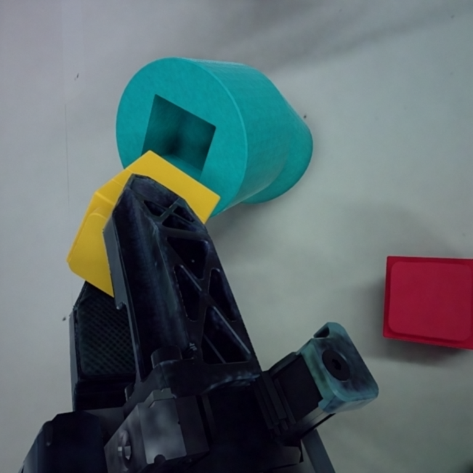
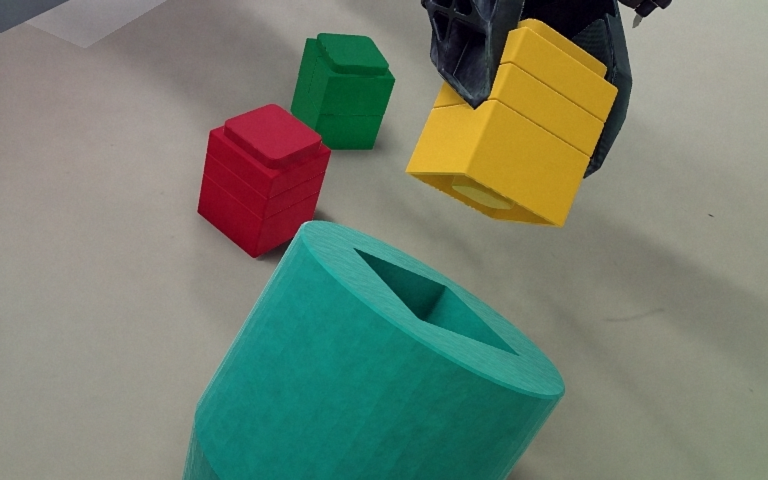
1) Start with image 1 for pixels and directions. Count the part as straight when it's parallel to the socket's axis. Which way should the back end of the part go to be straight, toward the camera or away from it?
Away from the camera, by 11°.
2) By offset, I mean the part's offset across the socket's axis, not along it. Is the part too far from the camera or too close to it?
Too close to the camera, by 6.3 mm.
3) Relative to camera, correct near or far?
Far
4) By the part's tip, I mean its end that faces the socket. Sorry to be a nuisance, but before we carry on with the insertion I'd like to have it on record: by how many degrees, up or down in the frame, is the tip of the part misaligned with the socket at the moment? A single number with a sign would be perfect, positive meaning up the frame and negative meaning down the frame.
+13°
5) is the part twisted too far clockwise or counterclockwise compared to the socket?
clockwise
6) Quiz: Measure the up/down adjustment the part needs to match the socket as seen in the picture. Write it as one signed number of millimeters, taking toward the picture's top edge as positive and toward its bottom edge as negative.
+22.0 mm
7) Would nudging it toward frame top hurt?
No
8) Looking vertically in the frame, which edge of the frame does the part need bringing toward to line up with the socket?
The top edge
